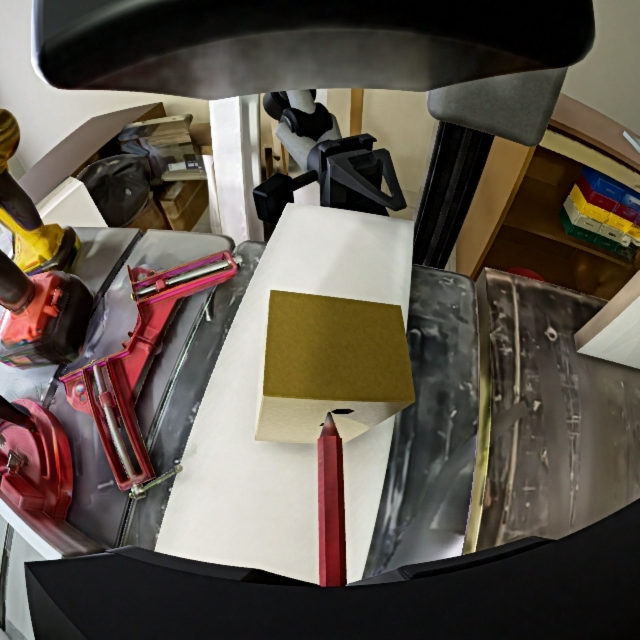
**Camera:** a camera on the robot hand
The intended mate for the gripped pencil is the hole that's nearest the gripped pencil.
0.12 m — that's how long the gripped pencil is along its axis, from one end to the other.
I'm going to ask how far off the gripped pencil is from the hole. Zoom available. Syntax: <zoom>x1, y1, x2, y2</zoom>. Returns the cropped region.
<zoom>250, 380, 390, 520</zoom>
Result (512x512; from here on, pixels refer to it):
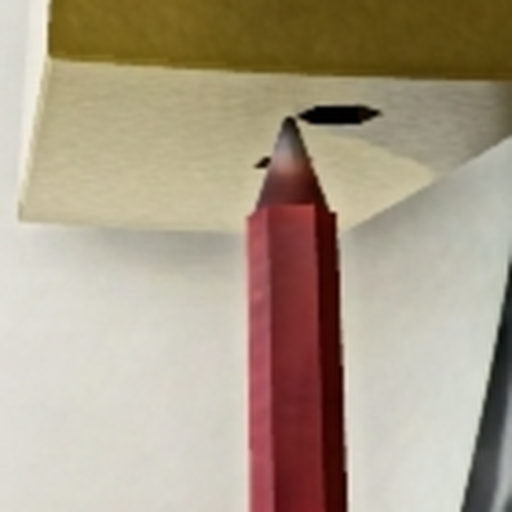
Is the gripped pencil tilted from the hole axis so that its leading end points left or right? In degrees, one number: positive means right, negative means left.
0
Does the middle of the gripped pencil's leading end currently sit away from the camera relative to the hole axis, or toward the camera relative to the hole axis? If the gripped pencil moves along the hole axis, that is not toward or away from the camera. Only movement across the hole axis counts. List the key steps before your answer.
Leading end at [289, 115], hole at [338, 115]
Gap along the axis ≈ 1.5 mm
Pushed straight in, it lands at [288, 100]
Its miss has a component of 16.4 px toward the camera
Scale that way ≈ 2.59 px/mm
Offset = 16.4 / 2.59 = 6.3 mm
So: toward
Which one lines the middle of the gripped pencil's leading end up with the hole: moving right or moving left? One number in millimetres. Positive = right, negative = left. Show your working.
Leading end at [289, 115], hole at [338, 115]
Gap along the axis ≈ 1.5 mm
Pushed straight in, it lands at [288, 100]
Its miss has a component of 49.3 px left
Scale that way ≈ 10.13 px/mm
Offset = 49.3 / 10.13 = 4.9 mm
So: +4.9
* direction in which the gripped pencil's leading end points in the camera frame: [-0.01, -0.81, 0.59]
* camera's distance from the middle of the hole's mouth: 11.9 cm
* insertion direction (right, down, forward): [-0.01, -0.85, 0.52]
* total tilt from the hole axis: 5°
